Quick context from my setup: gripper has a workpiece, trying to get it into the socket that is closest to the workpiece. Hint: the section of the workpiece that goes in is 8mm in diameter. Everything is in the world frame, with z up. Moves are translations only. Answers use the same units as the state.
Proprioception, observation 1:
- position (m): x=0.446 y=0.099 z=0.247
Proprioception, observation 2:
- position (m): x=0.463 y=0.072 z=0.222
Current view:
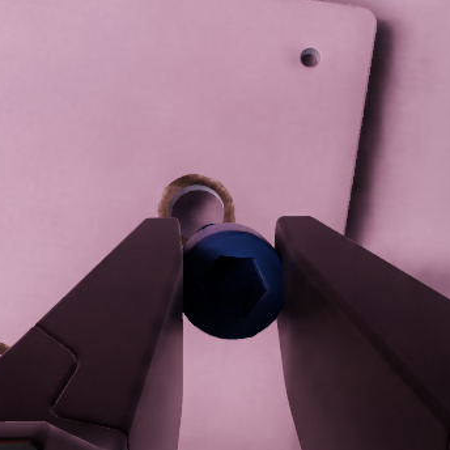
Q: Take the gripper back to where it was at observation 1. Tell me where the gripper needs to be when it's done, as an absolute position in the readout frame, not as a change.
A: x=0.446 y=0.099 z=0.247
